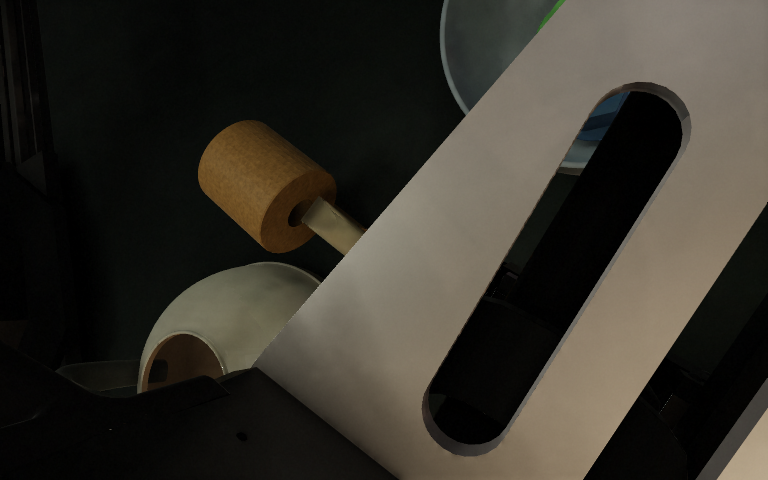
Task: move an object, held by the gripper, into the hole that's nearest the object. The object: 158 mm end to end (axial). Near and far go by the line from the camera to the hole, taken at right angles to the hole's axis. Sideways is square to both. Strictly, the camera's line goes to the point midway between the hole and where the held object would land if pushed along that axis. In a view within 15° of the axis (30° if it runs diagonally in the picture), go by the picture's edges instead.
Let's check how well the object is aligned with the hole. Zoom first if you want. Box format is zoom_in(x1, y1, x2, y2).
zoom_in(280, 160, 390, 270)
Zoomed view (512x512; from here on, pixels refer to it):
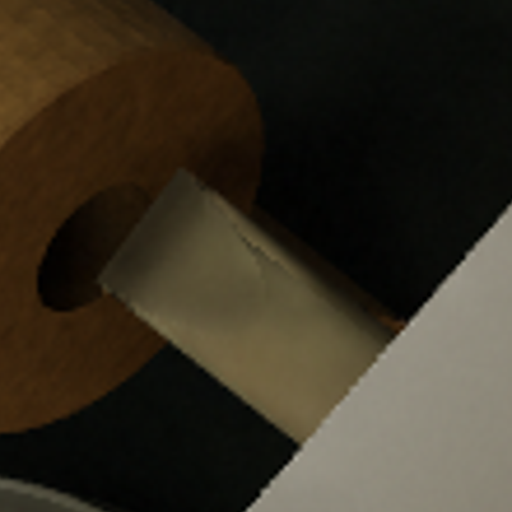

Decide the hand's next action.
Swing the object's back end 14° away from the camera, pivoting on its leading end. Shift the object 4.3 mm down in the image and 2.4 mm toward the camera. Then slide it straight in.
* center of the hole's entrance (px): [95, 248]
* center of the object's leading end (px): [144, 228]
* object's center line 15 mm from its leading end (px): [236, 300]
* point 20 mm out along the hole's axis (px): [241, 371]
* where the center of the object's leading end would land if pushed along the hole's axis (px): [136, 221]
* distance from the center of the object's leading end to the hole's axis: 4.9 mm
